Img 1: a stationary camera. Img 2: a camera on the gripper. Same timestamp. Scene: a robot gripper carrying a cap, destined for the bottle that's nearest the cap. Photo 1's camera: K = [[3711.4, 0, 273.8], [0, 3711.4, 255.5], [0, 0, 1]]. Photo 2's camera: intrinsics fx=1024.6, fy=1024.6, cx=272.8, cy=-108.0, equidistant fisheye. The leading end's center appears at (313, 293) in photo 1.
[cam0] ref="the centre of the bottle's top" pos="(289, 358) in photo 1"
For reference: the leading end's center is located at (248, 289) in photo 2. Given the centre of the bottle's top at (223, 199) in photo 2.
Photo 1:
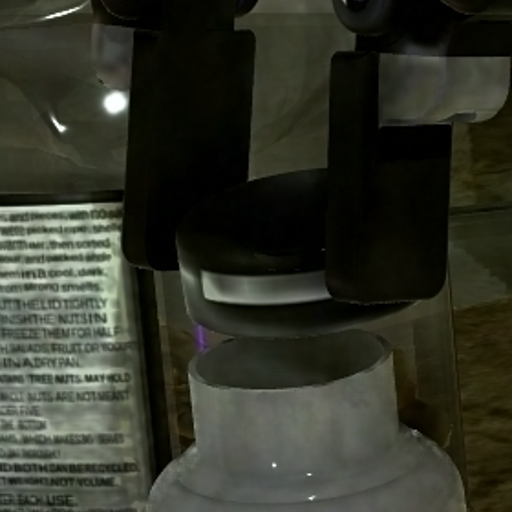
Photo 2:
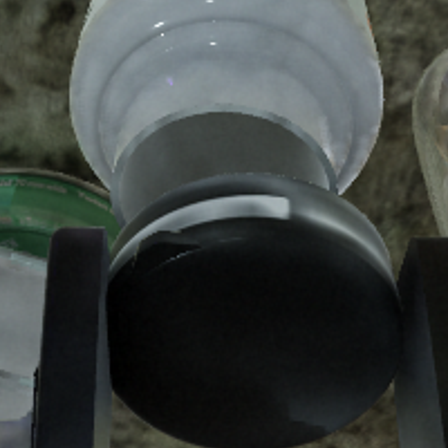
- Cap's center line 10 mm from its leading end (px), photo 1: (304, 233)
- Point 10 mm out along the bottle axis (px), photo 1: (283, 296)
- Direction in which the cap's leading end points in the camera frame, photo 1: [0.14, 0.94, 0.32]
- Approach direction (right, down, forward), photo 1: [0.10, 0.95, 0.28]
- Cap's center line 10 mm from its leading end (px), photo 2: (250, 336)
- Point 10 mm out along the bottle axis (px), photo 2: (222, 245)
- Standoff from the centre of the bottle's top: 6.9 mm
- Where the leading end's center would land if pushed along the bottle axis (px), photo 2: (248, 257)
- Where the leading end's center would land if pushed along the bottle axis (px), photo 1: (318, 334)
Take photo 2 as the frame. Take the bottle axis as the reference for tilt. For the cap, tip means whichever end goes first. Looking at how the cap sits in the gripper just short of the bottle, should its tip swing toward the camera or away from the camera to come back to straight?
Its tip should swing 3° toward the camera.
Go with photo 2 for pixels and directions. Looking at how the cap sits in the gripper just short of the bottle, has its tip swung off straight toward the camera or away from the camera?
Its tip has swung 3° away from the camera.
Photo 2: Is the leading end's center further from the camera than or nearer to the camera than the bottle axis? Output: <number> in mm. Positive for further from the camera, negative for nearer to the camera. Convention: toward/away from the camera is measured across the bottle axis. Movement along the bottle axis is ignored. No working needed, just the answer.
10.8
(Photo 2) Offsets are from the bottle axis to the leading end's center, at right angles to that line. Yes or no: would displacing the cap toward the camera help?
Yes
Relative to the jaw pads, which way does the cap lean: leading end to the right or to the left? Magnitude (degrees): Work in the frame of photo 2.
1° right
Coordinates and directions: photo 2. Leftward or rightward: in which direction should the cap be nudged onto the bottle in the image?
Leftward
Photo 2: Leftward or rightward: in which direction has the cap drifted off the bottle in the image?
Rightward
